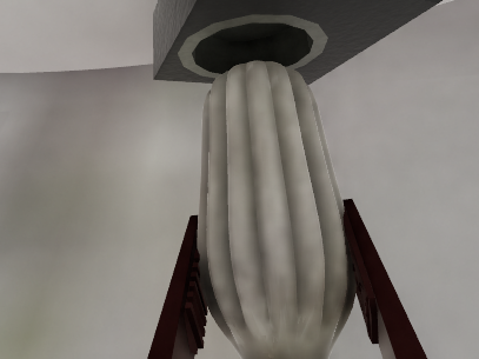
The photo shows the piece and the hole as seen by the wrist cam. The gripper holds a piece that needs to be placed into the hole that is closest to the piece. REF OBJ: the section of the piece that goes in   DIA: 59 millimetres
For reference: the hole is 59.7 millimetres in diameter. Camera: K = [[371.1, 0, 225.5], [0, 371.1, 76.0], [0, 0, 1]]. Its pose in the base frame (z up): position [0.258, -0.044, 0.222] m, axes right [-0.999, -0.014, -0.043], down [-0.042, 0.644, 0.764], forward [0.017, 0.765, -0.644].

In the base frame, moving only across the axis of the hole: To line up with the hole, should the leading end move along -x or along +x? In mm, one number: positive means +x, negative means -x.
2.8
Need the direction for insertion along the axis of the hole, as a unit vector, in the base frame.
[0.12, -0.31, -0.94]
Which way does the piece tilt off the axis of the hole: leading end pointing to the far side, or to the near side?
far side
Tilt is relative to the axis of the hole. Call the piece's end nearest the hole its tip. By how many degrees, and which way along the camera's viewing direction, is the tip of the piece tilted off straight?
19° away from the camera
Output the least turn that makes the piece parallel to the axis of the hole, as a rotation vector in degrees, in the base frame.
[-18, -3, -1]
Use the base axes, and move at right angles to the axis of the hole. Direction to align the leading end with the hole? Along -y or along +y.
-y
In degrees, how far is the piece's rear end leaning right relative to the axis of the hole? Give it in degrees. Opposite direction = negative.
0
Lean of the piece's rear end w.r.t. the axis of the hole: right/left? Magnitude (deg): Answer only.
0°
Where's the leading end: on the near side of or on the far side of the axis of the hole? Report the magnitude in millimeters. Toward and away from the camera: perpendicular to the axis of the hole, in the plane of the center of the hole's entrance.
far side, 24.4 mm
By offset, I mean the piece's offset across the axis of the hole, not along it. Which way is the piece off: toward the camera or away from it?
Away from the camera, 24.4 mm.
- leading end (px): (256, 87)
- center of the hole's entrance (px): (252, 53)
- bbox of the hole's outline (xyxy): [191, 23, 312, 75]
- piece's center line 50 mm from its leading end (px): (265, 173)
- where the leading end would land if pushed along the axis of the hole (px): (254, 71)
